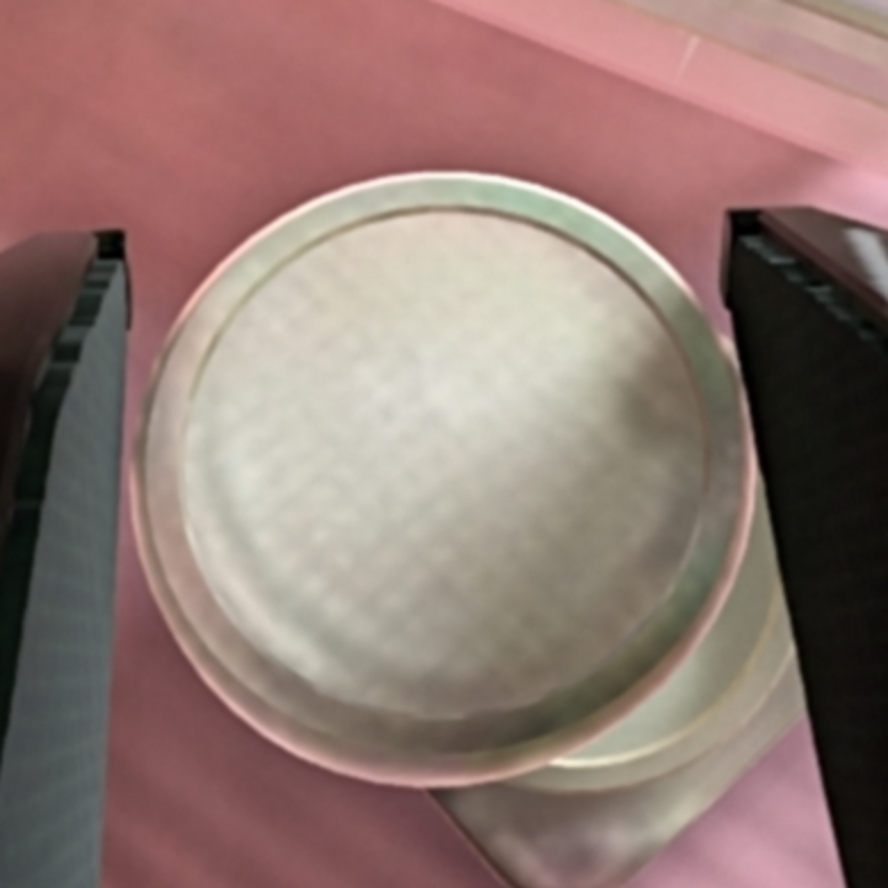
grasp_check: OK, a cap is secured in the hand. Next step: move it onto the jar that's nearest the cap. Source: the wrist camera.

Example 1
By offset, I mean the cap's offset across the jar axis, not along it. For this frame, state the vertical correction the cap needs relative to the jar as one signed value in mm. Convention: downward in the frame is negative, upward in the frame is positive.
-3.6 mm
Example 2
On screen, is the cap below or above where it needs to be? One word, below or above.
above
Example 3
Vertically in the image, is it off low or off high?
High
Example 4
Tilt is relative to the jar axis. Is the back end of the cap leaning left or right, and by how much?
Right, 3.6°
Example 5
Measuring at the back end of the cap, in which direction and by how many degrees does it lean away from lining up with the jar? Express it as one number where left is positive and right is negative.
-3.6°
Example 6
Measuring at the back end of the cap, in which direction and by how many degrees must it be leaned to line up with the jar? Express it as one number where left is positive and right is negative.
+3.6°
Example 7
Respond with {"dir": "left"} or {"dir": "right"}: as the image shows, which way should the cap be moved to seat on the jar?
{"dir": "right"}
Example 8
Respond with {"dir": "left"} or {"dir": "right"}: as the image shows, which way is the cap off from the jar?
{"dir": "left"}
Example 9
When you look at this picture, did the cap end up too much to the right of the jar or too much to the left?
left
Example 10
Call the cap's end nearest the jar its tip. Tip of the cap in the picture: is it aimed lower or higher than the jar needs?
lower
